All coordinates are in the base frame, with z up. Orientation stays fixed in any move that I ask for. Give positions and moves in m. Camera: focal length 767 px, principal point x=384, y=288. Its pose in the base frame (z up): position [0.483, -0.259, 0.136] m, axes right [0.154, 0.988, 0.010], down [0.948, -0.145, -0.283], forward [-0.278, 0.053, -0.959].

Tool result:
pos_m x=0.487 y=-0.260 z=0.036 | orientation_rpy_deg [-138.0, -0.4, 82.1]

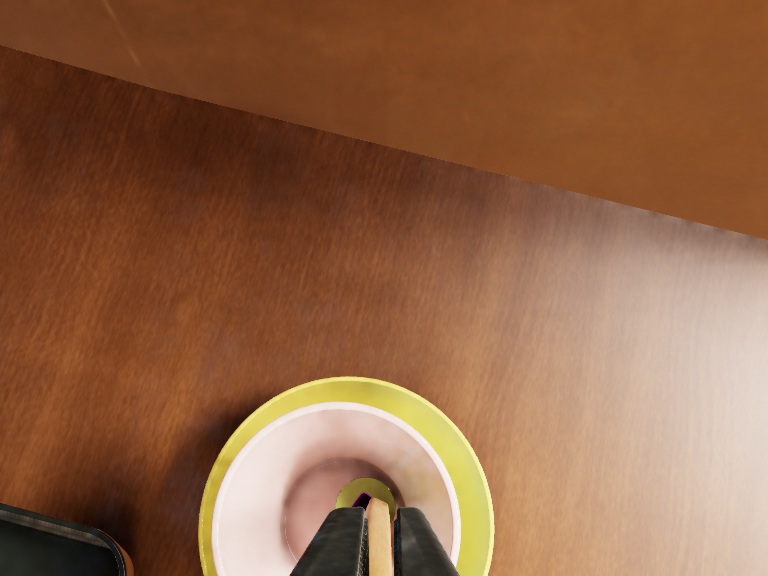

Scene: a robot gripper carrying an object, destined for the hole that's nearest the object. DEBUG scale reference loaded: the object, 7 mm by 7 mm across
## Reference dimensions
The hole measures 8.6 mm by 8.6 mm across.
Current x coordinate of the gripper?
0.487
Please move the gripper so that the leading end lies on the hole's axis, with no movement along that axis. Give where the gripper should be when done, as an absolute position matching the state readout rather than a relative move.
x=0.486 y=-0.264 z=0.036
